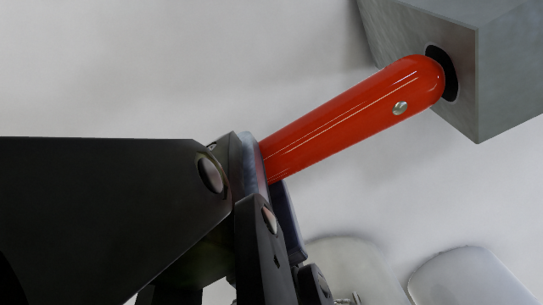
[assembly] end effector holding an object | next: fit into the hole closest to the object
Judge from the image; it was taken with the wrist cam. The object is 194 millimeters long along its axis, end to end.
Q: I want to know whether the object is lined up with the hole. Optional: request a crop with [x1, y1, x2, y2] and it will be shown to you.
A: [280, 0, 510, 230]
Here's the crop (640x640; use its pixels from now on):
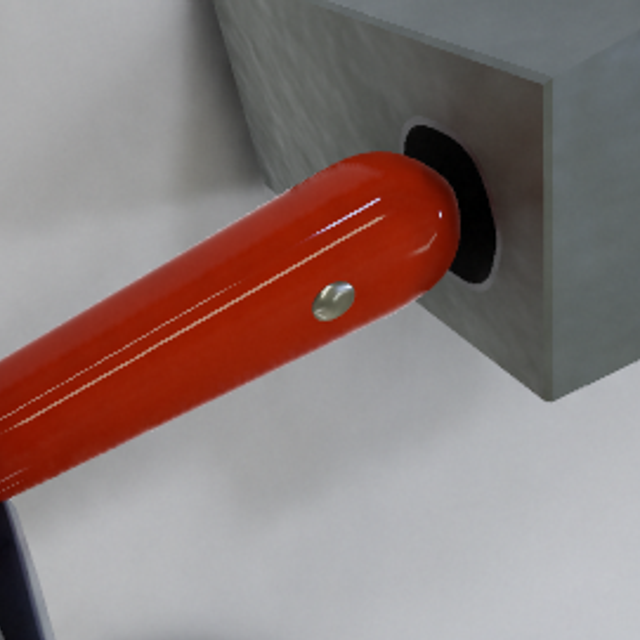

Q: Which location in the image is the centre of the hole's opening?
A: [447, 207]

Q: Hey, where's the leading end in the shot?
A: [445, 197]

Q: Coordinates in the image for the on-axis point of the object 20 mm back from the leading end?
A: [272, 288]

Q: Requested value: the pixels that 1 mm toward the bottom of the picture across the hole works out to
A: 8.9

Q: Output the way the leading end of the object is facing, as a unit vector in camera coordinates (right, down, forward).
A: [0.87, -0.46, -0.18]

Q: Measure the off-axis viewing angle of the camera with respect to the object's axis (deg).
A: 66°

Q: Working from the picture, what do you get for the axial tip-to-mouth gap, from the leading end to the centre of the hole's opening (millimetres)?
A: 1.1 mm

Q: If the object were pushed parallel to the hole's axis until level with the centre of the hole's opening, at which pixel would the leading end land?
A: [455, 192]

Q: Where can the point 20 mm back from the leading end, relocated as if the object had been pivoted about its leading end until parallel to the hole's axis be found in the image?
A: [273, 290]

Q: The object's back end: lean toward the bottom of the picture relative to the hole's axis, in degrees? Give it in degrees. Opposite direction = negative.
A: -1

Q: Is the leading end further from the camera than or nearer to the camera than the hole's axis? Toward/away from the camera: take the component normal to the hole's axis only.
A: nearer

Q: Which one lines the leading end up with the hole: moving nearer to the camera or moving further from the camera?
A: further
